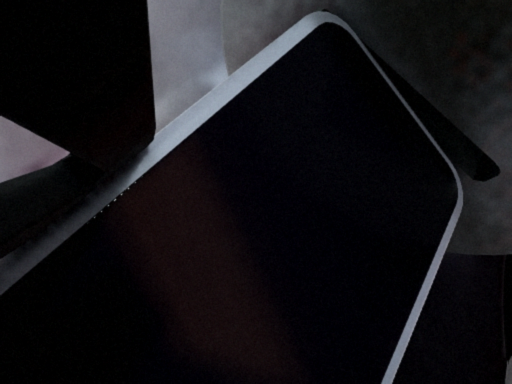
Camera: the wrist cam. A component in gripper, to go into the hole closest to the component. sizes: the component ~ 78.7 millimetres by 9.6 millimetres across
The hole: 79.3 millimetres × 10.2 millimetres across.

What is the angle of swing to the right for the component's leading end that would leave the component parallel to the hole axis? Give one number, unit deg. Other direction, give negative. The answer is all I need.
-1
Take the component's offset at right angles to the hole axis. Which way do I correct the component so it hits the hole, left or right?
right
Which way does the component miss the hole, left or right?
left
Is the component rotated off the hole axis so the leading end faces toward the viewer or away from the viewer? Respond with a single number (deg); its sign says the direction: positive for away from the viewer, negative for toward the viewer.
1
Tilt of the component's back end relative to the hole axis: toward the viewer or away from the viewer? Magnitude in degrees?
1° toward
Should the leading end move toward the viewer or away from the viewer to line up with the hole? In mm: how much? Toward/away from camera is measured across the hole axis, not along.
2 mm toward
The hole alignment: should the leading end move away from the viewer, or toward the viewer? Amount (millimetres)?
2 mm toward
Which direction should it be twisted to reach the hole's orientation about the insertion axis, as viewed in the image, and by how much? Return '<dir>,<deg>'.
counterclockwise,11
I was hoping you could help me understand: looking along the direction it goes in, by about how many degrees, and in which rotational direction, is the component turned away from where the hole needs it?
11° clockwise
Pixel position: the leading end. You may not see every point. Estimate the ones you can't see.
[395, 103]
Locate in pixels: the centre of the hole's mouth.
[403, 98]
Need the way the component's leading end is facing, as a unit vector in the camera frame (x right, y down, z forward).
[0.55, -0.63, 0.55]
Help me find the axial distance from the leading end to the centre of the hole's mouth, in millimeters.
2
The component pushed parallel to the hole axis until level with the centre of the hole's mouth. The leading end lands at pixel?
[397, 100]
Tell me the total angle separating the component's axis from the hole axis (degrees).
2
